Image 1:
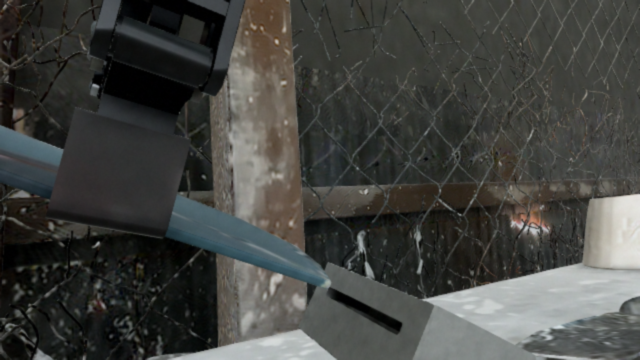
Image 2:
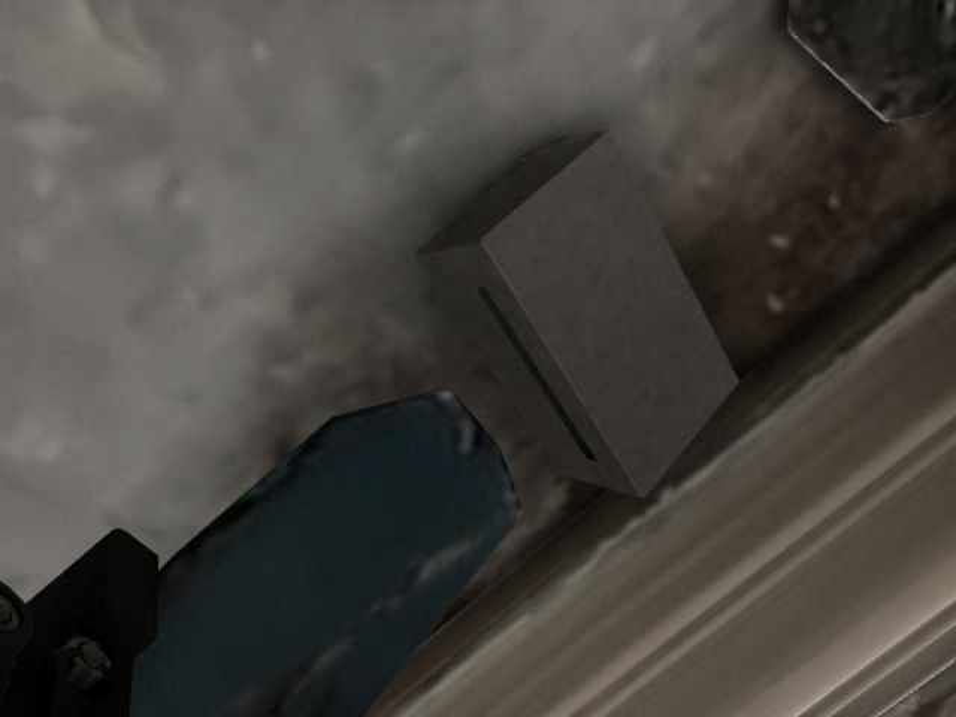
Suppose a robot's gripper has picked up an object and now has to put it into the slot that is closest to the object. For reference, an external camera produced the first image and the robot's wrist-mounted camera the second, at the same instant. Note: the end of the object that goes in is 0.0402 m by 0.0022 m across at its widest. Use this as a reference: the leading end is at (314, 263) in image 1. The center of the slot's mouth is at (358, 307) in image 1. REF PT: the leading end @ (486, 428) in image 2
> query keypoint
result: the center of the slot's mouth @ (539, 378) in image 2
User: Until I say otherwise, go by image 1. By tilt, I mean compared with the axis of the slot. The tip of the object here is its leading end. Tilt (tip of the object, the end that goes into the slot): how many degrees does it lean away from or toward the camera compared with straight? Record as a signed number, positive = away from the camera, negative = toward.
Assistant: 2.6°
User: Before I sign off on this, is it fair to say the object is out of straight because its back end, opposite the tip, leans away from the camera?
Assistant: No
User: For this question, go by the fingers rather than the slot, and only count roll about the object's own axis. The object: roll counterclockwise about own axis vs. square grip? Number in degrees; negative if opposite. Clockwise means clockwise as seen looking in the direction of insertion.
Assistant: -5.7
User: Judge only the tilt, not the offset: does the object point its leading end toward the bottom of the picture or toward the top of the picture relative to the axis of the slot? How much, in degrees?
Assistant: 4.6° up
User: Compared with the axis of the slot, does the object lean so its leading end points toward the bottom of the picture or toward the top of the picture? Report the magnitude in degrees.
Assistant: 4.6° up
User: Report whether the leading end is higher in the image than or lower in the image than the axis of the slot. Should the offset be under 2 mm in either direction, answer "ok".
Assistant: Higher
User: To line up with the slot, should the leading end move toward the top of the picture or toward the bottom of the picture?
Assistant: Down
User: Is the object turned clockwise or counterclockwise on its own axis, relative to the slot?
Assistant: Clockwise
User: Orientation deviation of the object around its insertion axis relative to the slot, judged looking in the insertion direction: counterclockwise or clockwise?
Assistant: clockwise
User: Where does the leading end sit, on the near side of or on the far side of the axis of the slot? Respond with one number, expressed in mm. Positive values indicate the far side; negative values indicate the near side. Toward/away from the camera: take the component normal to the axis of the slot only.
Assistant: 3.4
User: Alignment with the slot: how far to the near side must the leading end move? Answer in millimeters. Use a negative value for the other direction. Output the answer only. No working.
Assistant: 3.4
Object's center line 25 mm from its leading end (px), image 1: (231, 232)
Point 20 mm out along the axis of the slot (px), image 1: (298, 279)
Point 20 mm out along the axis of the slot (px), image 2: (464, 454)
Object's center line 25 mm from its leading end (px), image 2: (374, 541)
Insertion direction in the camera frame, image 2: [0.67, -0.63, 0.38]
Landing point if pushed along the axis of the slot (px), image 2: (548, 365)
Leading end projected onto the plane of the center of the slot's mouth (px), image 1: (360, 286)
